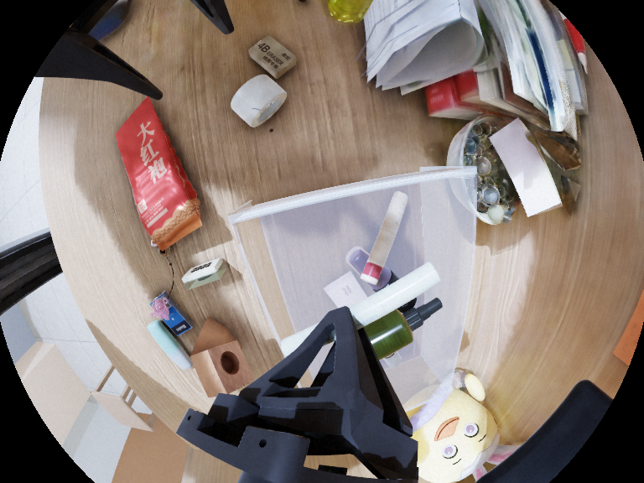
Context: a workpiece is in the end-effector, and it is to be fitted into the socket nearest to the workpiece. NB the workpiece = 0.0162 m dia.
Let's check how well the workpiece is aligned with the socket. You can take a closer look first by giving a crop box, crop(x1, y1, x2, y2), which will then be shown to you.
crop(190, 310, 320, 440)
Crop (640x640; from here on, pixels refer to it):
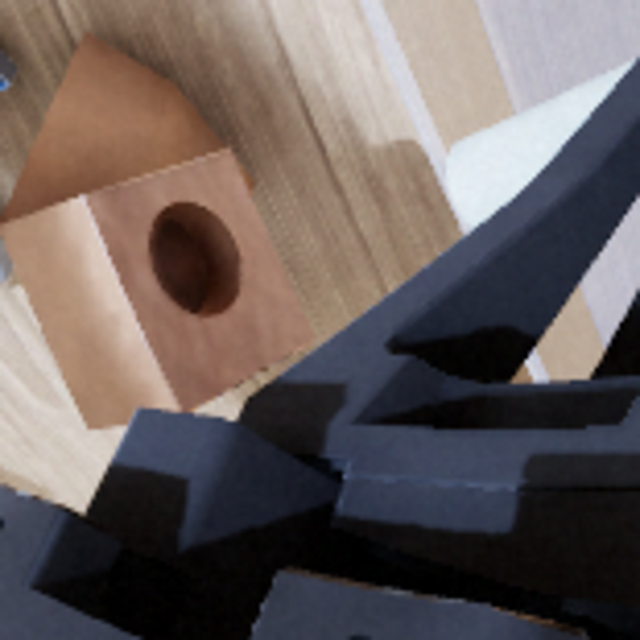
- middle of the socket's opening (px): (197, 258)
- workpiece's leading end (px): (481, 191)
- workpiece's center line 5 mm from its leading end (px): (508, 179)
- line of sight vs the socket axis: 42°
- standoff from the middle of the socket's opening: 63 mm
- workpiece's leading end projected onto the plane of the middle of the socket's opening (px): (205, 278)
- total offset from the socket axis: 4 mm
